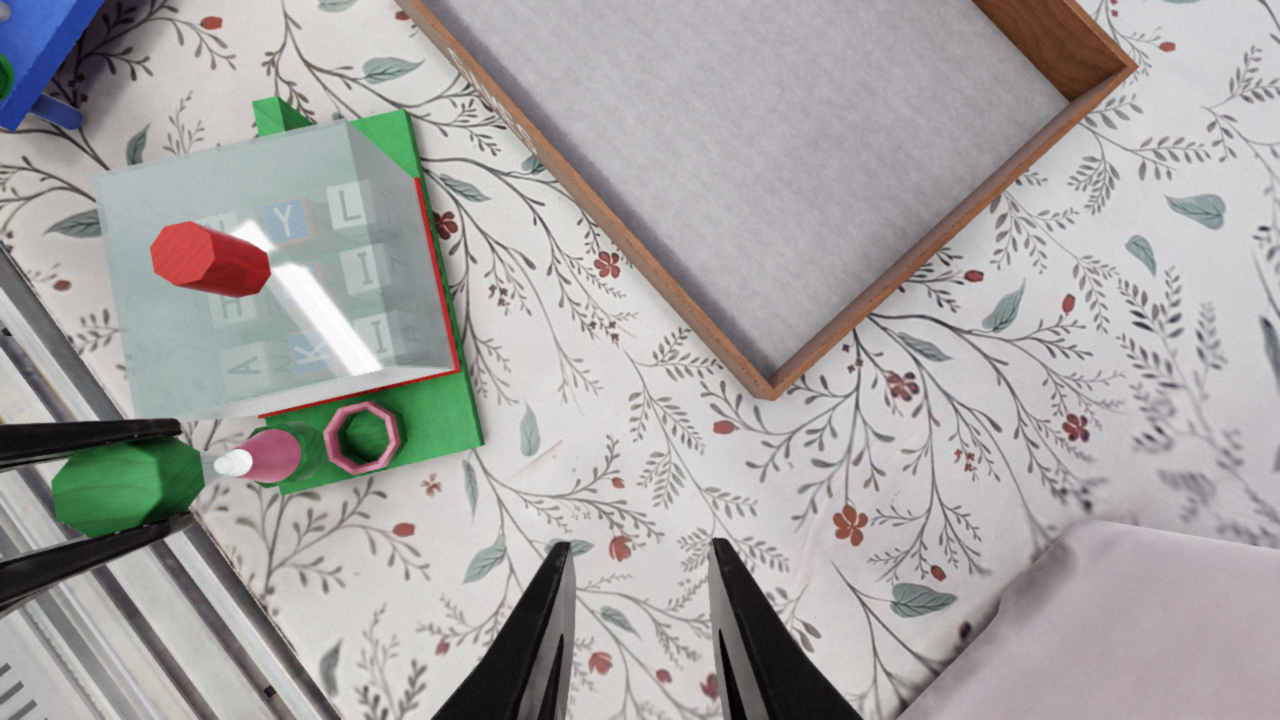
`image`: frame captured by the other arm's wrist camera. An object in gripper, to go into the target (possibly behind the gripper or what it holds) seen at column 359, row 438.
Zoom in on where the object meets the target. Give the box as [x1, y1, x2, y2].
[0, 80, 620, 700]
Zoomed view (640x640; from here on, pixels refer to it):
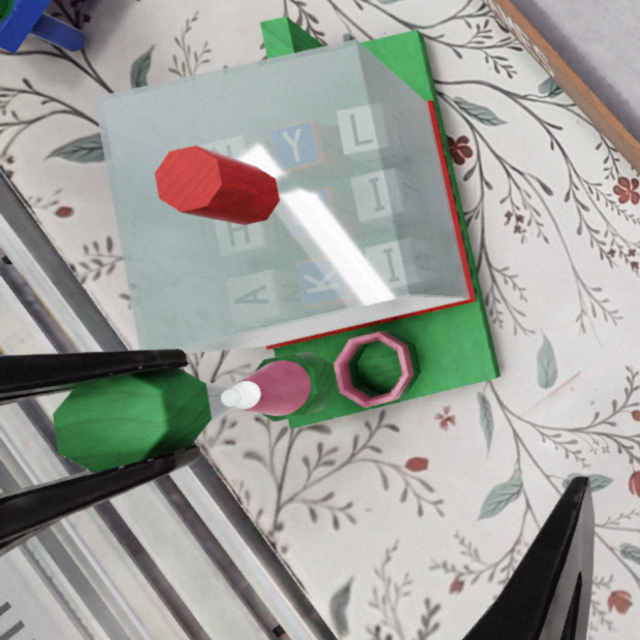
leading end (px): (305, 383)
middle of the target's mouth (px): (370, 369)
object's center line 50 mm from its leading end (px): (171, 409)
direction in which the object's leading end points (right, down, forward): [-0.14, 0.08, 0.99]
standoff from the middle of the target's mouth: 33 mm
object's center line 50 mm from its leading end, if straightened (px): (141, 418)
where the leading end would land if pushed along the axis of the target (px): (365, 370)
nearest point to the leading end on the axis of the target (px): (311, 382)
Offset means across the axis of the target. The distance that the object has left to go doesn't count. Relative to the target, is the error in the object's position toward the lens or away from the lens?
Away from the lens
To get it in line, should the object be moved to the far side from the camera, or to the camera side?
To the camera side, 2 mm.
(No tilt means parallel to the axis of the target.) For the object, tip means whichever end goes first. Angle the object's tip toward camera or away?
toward
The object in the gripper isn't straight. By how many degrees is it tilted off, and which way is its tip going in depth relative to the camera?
8°, tip away from the camera
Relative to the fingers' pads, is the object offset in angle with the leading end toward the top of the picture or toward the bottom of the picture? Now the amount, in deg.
0 degrees
